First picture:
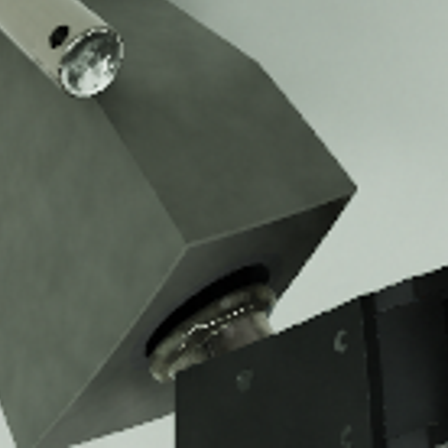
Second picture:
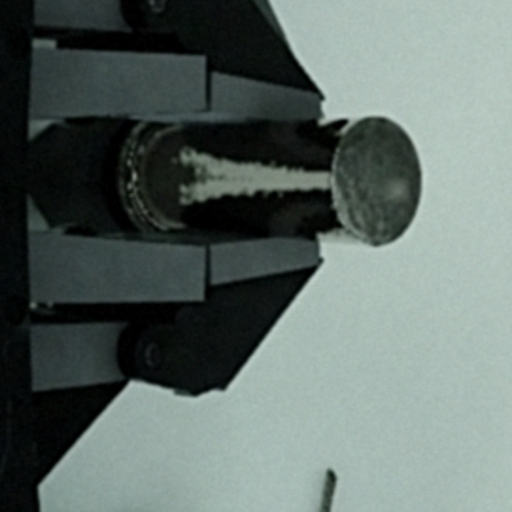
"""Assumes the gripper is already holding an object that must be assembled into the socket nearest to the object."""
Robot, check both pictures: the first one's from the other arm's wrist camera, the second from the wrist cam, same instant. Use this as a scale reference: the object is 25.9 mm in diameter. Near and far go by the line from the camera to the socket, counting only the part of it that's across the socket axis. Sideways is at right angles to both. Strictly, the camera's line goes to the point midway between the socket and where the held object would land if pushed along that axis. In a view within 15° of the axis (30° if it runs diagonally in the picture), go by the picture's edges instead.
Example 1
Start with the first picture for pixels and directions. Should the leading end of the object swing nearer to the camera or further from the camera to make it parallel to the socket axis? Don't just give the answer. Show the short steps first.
Leading end at (208, 324)
10 mm back along its center line: (229, 367)
If it were straight, that would be at (230, 365)
The difference has a component of 1.0 px further from the camera
At about 1.51 px/mm, that's 1.0 / 1.51 = 0.7 mm
Its tail end leans asin(0.7 / 10) = 4° that way, so its leading end points nearer to the camera
=> Further

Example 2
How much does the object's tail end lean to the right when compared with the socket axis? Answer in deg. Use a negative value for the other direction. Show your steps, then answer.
Leading end at (208, 324)
10 mm back along its center line: (229, 367)
If it were straight, that would be at (230, 365)
The difference has a component of 2.3 px to the left
At about 5.8 px/mm, that's 2.3 / 5.8 = 0.4 mm
Its tail end leans asin(0.4 / 10) = 2° that way, so its leading end points to the right
=> -2

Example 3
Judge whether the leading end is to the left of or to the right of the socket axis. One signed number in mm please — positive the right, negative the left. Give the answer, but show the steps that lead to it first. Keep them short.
Leading end at (208, 324), socket at (208, 314)
Gap along the axis ≈ 1.6 mm
Pushed straight in, it lands at (204, 318)
Its miss has a component of 5.3 px to the left
Scale that way ≈ 5.61 px/mm
Offset = 5.3 / 5.61 = 0.9 mm
=> -0.9
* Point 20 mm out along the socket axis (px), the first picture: (254, 397)
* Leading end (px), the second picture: (166, 175)
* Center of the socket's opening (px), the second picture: (159, 176)
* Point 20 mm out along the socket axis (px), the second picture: (205, 184)
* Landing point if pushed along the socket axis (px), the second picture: (163, 175)

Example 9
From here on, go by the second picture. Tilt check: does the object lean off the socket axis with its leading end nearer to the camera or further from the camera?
Nearer
